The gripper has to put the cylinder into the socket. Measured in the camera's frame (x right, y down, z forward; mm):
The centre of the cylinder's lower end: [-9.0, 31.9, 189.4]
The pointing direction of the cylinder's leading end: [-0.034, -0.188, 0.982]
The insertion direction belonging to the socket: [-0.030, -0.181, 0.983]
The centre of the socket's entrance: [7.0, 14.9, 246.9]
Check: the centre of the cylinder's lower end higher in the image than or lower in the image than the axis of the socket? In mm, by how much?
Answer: 6.3 mm lower
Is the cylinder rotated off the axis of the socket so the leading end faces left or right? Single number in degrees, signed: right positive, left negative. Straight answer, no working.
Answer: 0
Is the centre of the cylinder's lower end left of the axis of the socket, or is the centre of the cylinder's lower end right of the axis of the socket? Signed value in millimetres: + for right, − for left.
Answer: -17.8
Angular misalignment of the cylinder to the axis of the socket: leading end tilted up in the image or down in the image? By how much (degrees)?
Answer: 0°
